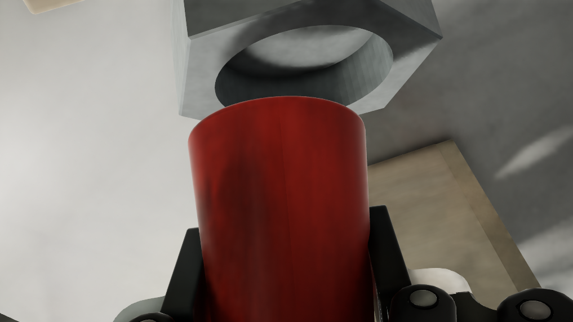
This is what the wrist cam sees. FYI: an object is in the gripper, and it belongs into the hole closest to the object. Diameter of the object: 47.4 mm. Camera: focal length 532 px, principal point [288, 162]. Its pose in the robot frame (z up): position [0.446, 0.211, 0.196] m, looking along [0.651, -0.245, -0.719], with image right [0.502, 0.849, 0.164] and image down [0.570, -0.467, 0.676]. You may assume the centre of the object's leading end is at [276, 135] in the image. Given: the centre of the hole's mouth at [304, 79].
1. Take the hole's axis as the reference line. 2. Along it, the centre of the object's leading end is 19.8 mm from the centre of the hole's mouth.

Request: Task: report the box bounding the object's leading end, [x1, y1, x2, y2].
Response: [188, 93, 363, 167]
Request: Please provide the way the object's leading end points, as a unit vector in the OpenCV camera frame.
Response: [-0.09, -0.93, 0.36]
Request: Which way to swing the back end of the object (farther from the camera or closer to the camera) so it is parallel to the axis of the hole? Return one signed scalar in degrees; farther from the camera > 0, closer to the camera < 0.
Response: 1
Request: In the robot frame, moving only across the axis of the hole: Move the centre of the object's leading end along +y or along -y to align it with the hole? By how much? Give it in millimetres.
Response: +y, 7.3 mm
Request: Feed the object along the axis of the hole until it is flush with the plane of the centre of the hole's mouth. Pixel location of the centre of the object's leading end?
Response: [265, 72]
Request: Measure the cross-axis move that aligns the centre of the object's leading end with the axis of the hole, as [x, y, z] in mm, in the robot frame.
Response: [11.2, 7.3, -3.1]
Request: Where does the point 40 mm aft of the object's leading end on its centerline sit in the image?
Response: [290, 284]
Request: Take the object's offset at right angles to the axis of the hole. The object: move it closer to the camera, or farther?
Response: Farther
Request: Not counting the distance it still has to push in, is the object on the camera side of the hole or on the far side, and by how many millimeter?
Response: On the camera side, 8.6 mm.
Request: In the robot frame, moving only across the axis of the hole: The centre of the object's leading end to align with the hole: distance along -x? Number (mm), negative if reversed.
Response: -11.2
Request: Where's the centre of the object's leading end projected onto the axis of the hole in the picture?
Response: [316, 140]
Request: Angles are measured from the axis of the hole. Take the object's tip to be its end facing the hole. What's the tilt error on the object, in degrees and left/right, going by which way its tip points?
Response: 4° right
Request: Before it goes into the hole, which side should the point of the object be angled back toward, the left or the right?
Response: It should be angled back toward the left.
